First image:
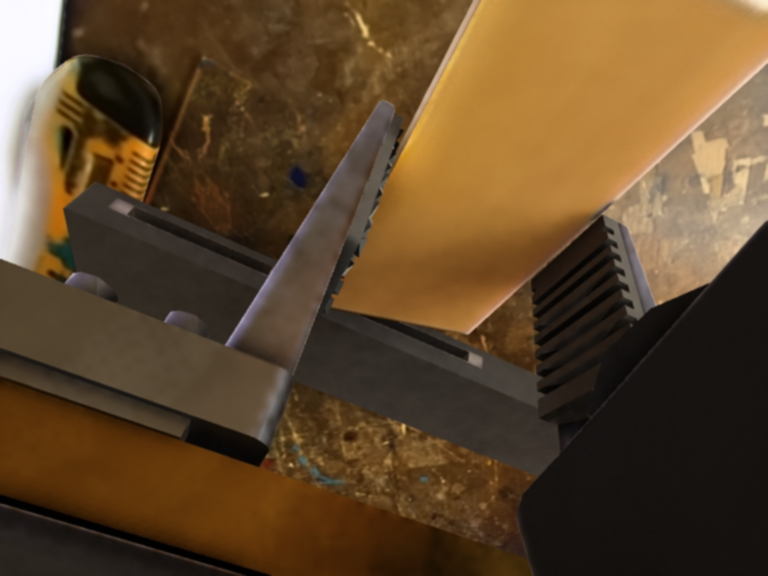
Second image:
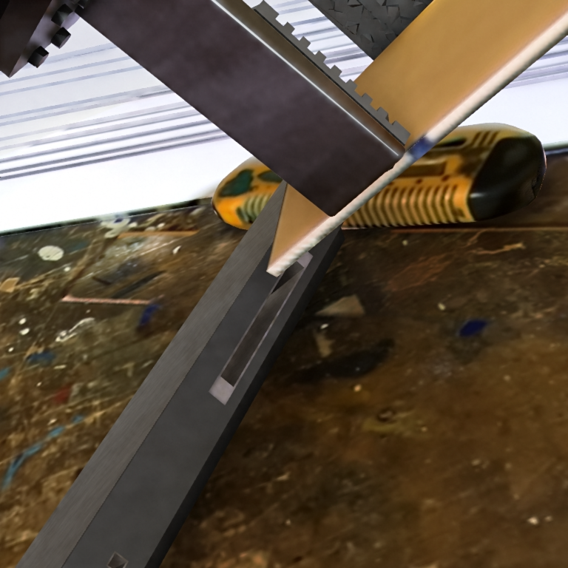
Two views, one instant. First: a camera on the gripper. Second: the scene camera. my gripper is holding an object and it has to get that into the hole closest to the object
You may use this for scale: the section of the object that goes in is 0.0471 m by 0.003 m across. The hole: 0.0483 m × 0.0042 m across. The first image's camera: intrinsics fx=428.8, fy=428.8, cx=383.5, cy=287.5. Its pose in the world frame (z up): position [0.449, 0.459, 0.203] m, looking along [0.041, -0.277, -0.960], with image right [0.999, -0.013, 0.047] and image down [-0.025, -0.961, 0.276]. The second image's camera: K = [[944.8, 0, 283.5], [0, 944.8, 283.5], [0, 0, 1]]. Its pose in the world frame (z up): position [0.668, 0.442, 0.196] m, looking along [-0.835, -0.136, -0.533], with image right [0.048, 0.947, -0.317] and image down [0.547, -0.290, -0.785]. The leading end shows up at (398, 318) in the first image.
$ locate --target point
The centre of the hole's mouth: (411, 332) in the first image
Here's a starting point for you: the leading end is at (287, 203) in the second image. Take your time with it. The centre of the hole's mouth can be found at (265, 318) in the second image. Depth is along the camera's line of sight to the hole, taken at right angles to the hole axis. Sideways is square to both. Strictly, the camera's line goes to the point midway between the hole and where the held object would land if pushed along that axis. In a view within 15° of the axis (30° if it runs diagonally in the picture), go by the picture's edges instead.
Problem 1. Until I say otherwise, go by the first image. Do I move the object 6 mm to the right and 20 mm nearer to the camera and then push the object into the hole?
No. That move goes the wrong way. Turn the object 15 degrees clockwise, as seen from its back end. Move the object 6 mm to the right and 20 mm further from the camera. Then push it straight in.
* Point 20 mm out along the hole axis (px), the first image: (437, 301)
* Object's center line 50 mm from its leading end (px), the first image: (497, 194)
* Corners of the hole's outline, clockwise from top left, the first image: (351, 301), (469, 352), (468, 361), (349, 310)
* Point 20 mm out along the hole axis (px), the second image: (308, 284)
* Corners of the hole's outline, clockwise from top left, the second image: (293, 257), (304, 267), (233, 387), (220, 376)
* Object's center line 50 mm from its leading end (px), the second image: (414, 86)
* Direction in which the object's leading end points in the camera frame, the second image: [-0.54, 0.44, 0.71]
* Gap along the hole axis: 24 mm
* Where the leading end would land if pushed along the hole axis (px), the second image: (238, 248)
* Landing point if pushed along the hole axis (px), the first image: (369, 355)
